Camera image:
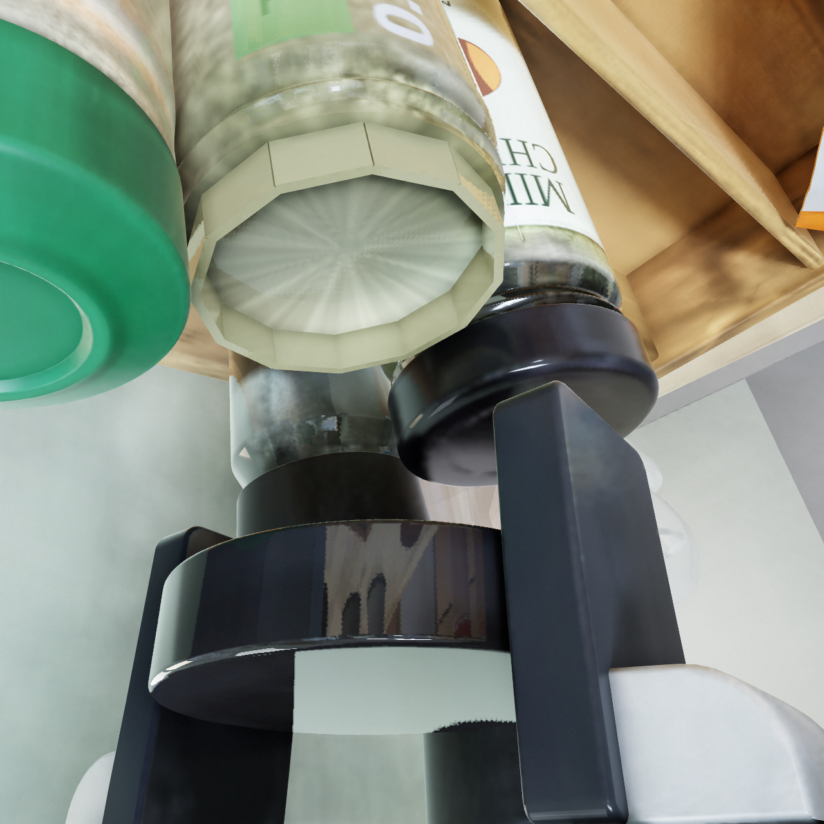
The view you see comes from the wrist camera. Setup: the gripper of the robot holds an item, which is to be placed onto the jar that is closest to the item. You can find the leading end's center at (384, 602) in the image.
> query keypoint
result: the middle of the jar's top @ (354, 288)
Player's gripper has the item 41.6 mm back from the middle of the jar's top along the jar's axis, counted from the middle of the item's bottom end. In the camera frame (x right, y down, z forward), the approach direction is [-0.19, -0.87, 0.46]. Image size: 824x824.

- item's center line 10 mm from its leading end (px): (383, 692)
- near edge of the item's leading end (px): (366, 517)
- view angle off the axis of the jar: 52°
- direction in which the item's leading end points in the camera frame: [-0.02, -0.85, 0.53]
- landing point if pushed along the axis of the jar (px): (332, 316)
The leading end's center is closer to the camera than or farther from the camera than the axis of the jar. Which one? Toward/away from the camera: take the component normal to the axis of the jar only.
farther
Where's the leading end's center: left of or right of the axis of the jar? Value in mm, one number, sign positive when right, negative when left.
-3.6
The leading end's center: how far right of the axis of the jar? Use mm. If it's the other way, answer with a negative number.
-3.6
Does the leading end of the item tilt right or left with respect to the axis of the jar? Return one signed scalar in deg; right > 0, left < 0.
+10
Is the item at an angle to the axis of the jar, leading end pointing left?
no
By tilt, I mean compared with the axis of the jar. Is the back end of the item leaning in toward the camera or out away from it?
toward
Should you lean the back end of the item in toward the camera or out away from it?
away
